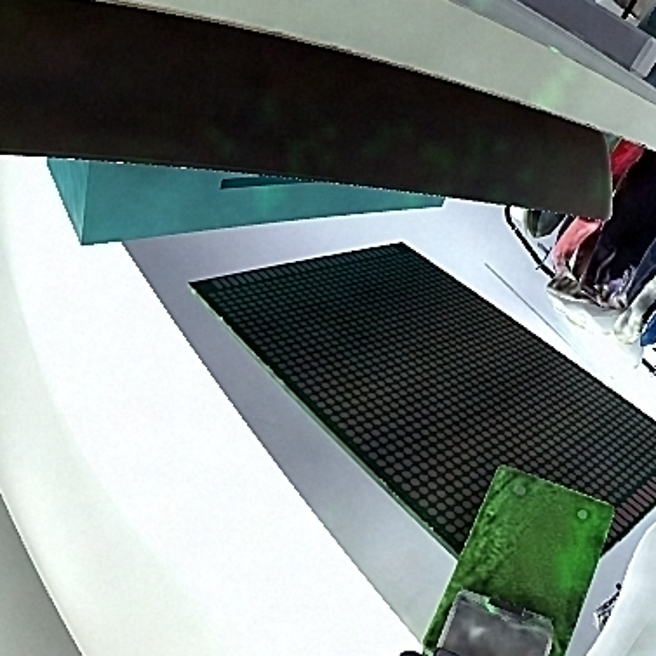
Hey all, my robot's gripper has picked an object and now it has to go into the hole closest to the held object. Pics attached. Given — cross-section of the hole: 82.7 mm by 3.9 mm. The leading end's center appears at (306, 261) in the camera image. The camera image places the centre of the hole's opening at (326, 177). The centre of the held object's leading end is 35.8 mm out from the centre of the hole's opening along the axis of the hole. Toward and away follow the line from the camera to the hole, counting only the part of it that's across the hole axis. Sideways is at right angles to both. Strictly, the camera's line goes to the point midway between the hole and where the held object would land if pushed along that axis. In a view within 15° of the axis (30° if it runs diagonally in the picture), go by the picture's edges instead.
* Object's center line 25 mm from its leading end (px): (358, 303)
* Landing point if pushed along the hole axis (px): (253, 195)
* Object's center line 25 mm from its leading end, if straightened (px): (350, 316)
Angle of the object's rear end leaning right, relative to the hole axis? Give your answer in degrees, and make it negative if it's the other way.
10
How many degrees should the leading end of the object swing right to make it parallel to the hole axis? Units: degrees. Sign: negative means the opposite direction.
10
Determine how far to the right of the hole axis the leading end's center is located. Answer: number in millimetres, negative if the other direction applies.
-23
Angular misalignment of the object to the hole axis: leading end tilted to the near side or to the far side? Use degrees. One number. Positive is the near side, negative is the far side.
-5
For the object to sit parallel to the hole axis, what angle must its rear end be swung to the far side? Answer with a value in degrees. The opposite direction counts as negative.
5
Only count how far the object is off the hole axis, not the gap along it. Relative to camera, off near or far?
Near
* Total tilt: 11°
